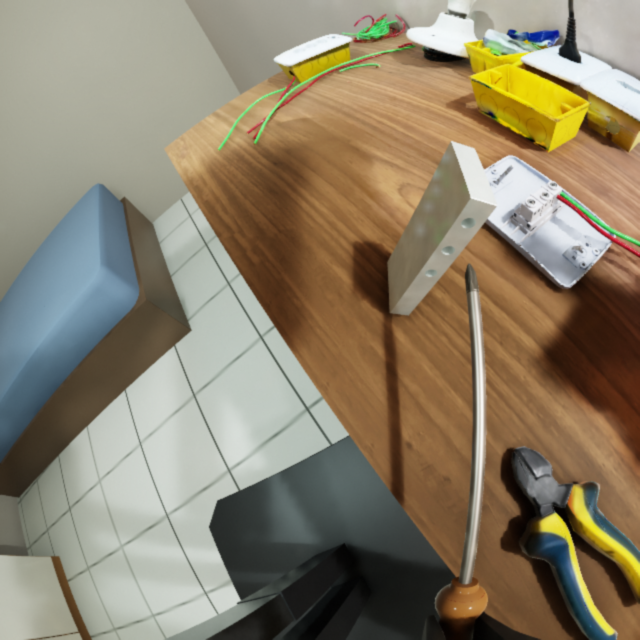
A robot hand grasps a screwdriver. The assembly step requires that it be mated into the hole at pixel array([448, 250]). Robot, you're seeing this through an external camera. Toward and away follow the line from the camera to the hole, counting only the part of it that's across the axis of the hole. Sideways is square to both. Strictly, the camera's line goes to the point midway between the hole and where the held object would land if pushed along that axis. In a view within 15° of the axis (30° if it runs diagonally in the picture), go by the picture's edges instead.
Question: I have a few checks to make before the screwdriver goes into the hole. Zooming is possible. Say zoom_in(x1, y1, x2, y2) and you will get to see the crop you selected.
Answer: zoom_in(410, 210, 540, 340)
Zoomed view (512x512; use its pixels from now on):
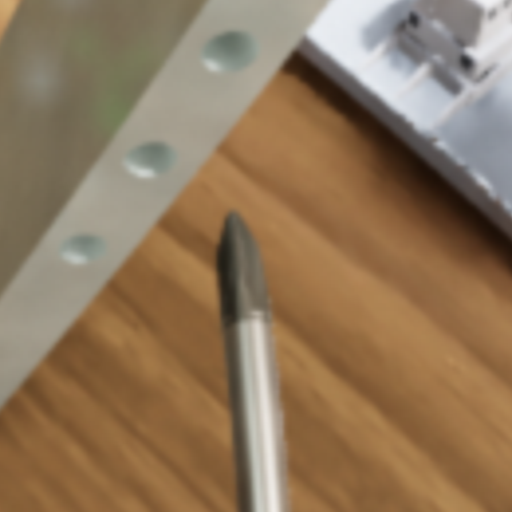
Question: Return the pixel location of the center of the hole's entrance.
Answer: [150, 159]
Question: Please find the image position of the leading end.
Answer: [232, 211]
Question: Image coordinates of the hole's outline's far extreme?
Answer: [154, 175]
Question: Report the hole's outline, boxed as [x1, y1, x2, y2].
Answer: [124, 142, 177, 176]
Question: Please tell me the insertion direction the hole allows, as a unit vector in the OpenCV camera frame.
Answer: [0.06, -0.90, 0.42]
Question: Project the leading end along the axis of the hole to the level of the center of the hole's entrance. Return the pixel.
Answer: [218, 144]
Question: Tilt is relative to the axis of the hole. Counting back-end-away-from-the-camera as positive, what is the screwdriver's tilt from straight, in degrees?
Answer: 7.7 degrees
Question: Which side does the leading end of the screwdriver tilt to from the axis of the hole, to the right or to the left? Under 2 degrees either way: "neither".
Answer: Right
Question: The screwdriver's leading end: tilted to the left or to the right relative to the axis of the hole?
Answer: Right
